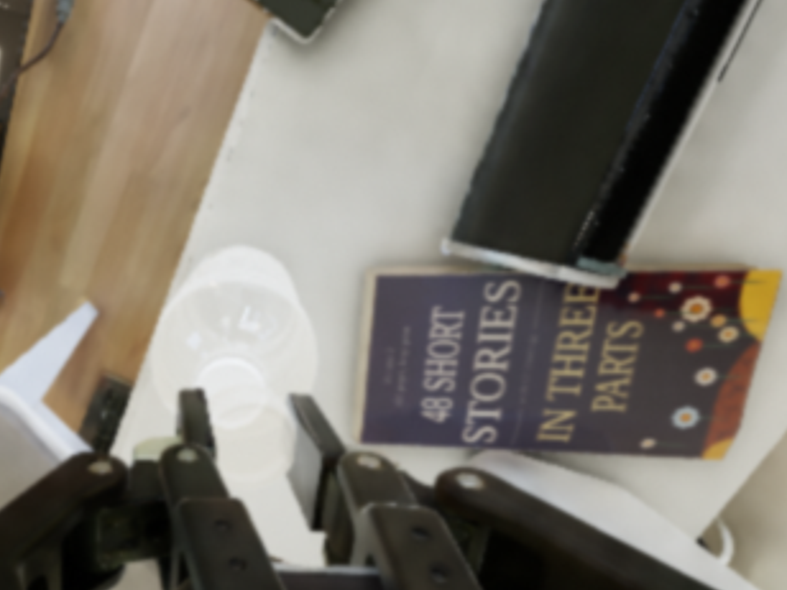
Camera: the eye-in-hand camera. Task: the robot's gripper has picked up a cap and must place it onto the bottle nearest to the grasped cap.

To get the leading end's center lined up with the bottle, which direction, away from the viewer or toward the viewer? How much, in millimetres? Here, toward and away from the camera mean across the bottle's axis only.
3.8 mm toward
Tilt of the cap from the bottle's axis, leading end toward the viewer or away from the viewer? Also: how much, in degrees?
1° away
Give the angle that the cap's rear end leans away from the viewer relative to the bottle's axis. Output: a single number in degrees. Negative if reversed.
-1
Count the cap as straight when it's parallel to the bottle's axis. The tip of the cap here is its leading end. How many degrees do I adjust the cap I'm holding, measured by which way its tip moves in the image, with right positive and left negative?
10°
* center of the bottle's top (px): (229, 396)
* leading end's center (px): (242, 430)
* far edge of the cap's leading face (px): (240, 474)
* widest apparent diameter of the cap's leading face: 98 px
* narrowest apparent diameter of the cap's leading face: 89 px
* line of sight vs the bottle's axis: 20°
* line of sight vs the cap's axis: 24°
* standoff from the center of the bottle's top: 17.1 mm
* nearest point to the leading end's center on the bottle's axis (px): (227, 416)
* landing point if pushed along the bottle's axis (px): (243, 409)
